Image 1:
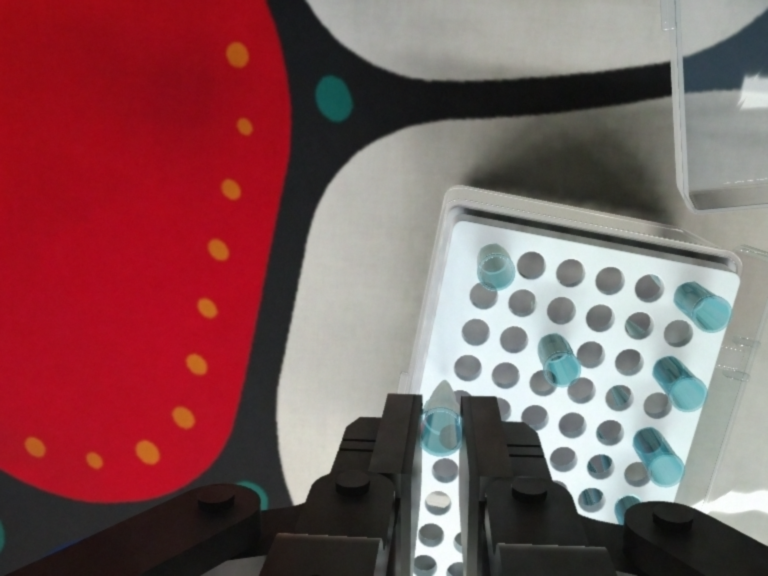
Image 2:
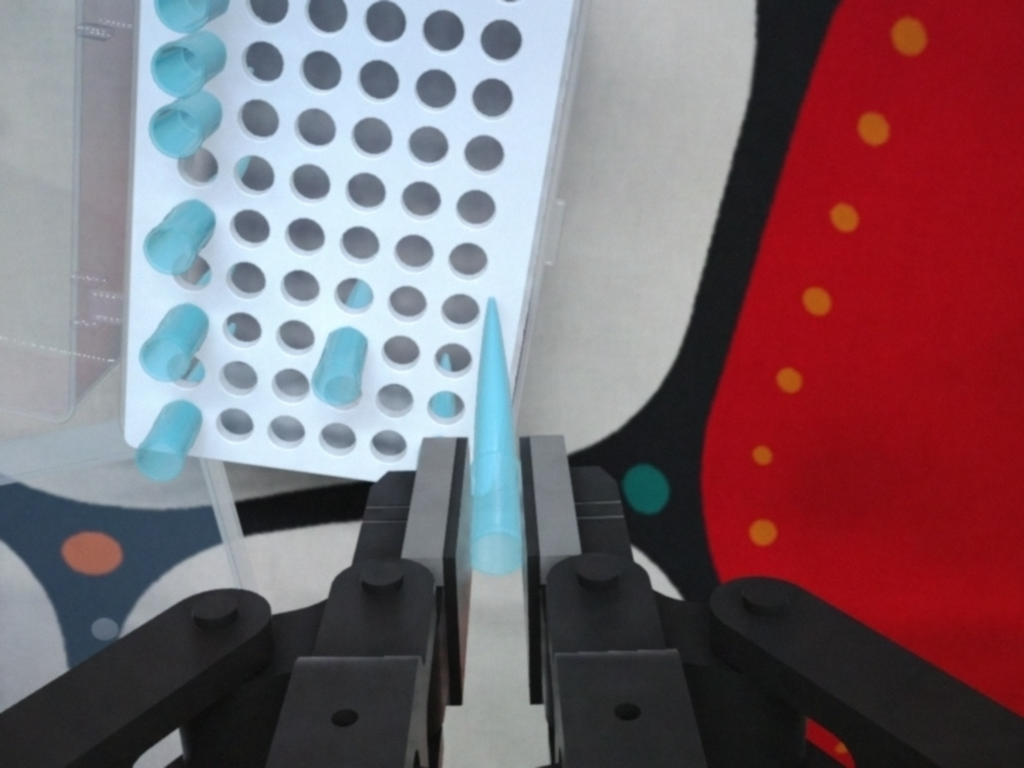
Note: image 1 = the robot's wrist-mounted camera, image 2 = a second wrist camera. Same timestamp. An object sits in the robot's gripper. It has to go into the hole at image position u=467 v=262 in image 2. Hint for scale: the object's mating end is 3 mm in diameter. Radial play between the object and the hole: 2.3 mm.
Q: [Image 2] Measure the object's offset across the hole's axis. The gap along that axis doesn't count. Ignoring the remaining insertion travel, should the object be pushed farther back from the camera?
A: No.

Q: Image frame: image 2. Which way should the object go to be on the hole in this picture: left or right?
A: left

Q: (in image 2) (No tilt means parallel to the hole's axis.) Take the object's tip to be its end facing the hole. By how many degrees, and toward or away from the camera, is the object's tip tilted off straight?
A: 12.7 degrees, toward the camera.

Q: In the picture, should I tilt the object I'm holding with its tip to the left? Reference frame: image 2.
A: No
